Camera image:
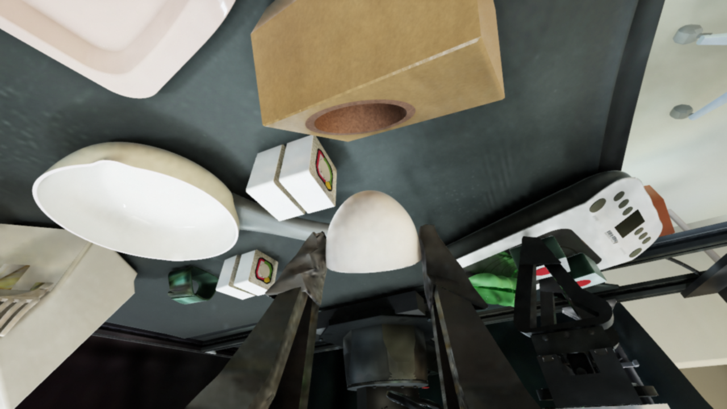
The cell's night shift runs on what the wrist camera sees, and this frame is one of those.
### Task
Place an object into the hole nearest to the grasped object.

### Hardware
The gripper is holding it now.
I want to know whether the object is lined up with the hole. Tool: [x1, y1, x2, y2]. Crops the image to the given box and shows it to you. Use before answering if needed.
[210, 50, 460, 300]
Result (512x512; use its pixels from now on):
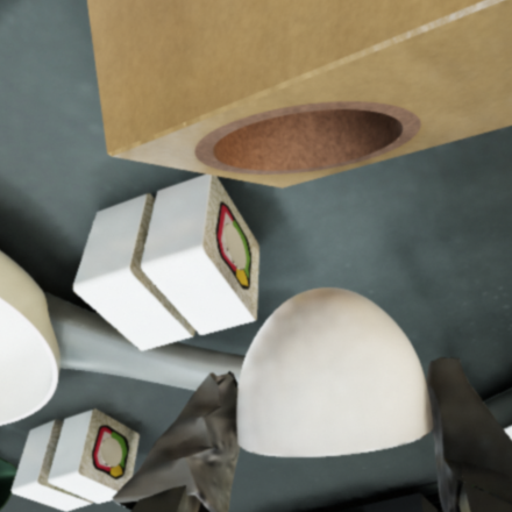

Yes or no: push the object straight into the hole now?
No. Tilt the object's back end 3° away from the camera, pivoting on its leading end. Move the object 0.7 mm right and 0.6 mm away from the camera. Then guide it straight in.

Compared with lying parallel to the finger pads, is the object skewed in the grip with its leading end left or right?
Left

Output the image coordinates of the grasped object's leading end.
[322, 288]

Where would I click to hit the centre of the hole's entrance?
[307, 144]

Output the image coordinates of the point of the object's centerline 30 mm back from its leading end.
[335, 434]

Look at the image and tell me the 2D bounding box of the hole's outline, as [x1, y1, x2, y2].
[212, 109, 402, 170]

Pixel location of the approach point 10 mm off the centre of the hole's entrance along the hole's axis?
[313, 193]

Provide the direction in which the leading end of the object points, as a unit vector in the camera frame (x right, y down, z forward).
[-0.09, -1.00, 0.03]

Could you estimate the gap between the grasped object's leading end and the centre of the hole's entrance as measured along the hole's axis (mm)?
29.4 mm

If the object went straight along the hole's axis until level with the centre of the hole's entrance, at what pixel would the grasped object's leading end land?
[304, 144]

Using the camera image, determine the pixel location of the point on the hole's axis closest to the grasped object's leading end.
[325, 287]

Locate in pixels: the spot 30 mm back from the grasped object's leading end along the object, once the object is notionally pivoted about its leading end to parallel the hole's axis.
[339, 432]
